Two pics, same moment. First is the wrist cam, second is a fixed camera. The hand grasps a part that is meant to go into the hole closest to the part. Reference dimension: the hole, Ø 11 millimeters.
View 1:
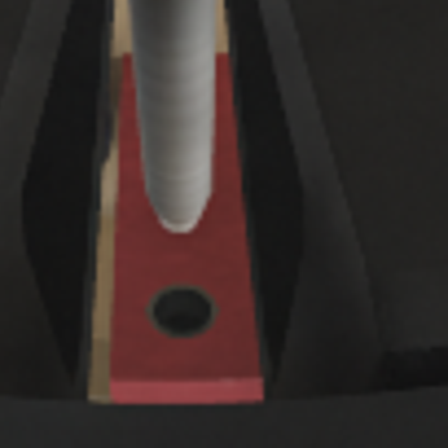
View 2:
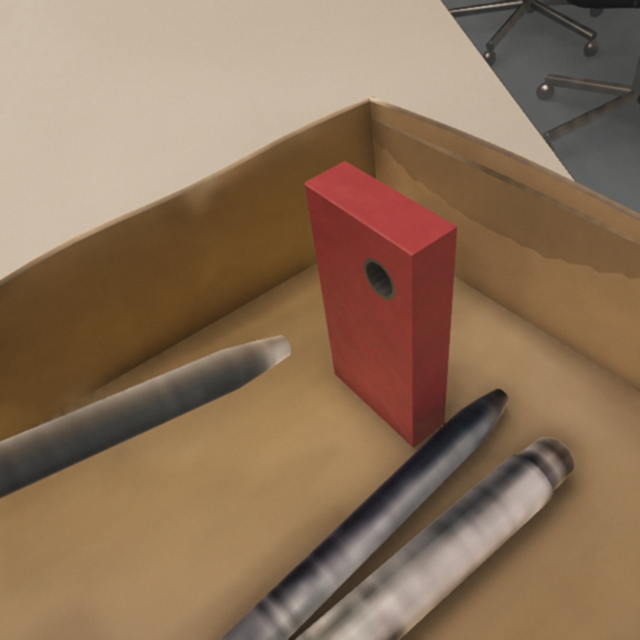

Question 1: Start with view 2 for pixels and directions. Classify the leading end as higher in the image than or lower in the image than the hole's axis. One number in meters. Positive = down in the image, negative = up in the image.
0.0012

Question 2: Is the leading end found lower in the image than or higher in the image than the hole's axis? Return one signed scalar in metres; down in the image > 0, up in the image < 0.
0.0012

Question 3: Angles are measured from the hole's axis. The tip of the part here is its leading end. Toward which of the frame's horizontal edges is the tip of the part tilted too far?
Toward the bottom edge

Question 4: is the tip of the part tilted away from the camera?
yes

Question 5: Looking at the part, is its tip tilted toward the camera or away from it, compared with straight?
away
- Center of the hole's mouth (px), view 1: (182, 310)
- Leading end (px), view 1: (179, 219)
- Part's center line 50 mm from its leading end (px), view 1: (175, 107)
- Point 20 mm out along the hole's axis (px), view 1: (179, 264)
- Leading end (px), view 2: (284, 345)
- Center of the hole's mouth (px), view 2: (379, 279)
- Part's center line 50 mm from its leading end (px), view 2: (100, 425)
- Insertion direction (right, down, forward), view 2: [0.79, -0.51, 0.35]
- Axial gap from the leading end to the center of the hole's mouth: 0.0333 m
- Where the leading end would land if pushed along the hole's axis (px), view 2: (378, 284)
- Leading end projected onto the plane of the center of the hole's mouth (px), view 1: (183, 301)
